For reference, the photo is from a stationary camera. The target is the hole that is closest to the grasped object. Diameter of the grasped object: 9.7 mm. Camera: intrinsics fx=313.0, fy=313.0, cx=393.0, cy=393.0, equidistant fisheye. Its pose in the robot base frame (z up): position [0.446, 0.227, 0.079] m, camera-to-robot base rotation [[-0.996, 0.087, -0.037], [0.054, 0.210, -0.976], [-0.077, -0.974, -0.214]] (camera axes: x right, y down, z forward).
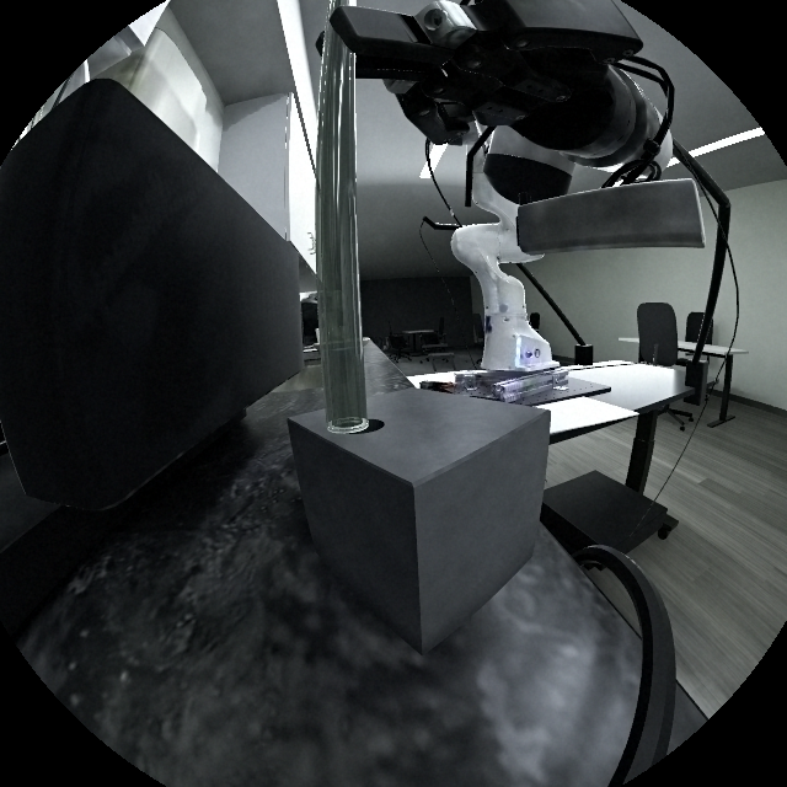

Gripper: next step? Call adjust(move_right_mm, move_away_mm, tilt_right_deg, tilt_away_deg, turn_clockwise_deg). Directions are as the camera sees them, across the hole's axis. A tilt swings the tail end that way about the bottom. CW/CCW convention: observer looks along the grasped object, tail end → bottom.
adjust(3.3, 7.3, -2, 0, 0)

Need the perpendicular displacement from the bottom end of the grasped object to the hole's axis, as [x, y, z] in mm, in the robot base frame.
[-2.5, -7.6, 0.0]

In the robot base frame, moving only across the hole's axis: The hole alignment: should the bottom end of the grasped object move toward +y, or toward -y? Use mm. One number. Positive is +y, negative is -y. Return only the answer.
-8

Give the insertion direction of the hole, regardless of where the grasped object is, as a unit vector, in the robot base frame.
[0.00, 0.00, -1.00]
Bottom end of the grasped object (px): [347, 426]
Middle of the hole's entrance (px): [361, 426]
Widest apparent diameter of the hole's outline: 47 px
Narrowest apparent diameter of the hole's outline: 14 px
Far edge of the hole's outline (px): [359, 419]
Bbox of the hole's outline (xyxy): [337, 418, 384, 434]
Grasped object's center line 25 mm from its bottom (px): [339, 318]
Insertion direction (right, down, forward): [0.08, 0.97, 0.21]
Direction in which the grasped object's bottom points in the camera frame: [0.05, 0.98, 0.20]
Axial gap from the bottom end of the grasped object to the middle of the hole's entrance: 3 mm
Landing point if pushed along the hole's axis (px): [349, 436]
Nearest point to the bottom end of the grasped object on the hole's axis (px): [360, 416]
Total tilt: 2°
